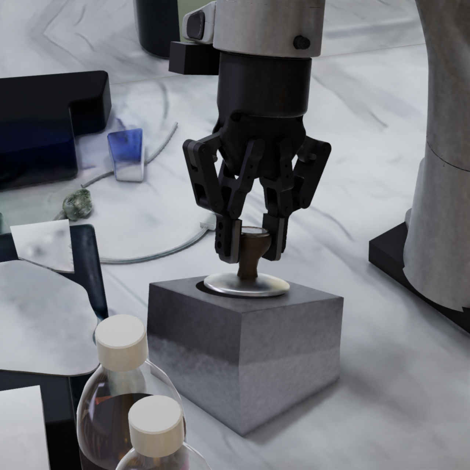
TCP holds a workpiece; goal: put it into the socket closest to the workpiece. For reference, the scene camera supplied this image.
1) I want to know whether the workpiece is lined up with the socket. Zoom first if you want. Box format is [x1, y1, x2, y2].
[140, 180, 310, 350]
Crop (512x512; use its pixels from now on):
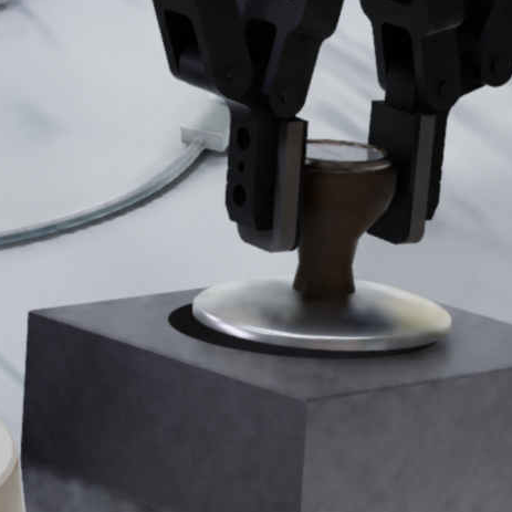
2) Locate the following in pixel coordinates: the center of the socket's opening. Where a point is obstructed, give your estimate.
[303, 326]
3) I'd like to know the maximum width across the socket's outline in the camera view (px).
272
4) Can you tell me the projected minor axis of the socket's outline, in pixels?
60
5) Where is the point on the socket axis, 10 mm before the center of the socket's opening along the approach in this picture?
[306, 291]
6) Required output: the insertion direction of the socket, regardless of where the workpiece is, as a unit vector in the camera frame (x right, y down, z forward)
[-0.06, 0.98, 0.19]
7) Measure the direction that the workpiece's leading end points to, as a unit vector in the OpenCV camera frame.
[-0.07, 0.98, 0.20]
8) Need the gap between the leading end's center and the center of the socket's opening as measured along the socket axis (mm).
3
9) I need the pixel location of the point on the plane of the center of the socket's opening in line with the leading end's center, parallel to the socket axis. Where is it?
[321, 328]
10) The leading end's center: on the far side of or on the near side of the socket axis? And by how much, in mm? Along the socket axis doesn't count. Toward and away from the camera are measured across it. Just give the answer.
1 mm to the near side
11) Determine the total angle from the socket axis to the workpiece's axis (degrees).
0.5
